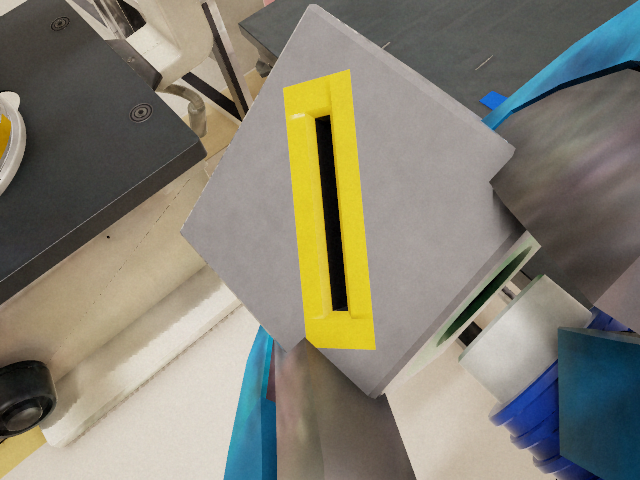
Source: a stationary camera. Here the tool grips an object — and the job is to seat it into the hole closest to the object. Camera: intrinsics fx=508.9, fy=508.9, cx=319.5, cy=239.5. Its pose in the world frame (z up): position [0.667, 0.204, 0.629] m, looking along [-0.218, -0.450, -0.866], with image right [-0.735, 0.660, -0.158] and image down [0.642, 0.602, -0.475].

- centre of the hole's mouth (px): (483, 296)
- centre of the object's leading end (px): (498, 316)
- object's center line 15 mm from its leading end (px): (545, 358)
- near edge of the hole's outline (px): (479, 293)
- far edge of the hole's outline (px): (485, 299)
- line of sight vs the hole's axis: 86.5°
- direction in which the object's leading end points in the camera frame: [-0.67, -0.65, 0.36]

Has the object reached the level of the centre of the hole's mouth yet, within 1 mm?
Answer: no
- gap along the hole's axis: 6.1 mm
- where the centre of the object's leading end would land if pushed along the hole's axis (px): (479, 300)
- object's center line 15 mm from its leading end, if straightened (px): (545, 358)

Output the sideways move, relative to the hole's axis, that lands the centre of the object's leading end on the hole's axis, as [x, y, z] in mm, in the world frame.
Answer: [-0.5, 0.3, 2.4]

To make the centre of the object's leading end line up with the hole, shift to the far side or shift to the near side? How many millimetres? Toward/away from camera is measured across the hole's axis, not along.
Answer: Can't tell exactly from this view: probably between 8.0 mm to the near side and 9.0 mm to the far side. I'd look again from closer, or from another side.

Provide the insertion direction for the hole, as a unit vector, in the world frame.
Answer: [0.00, -0.99, 0.11]

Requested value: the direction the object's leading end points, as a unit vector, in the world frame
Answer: [-0.01, -0.99, 0.11]

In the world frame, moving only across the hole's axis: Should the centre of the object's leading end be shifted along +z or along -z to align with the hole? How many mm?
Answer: +z, 2.4 mm

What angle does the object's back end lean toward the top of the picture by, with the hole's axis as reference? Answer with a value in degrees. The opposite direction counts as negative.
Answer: -0.4
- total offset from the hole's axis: 2.5 mm
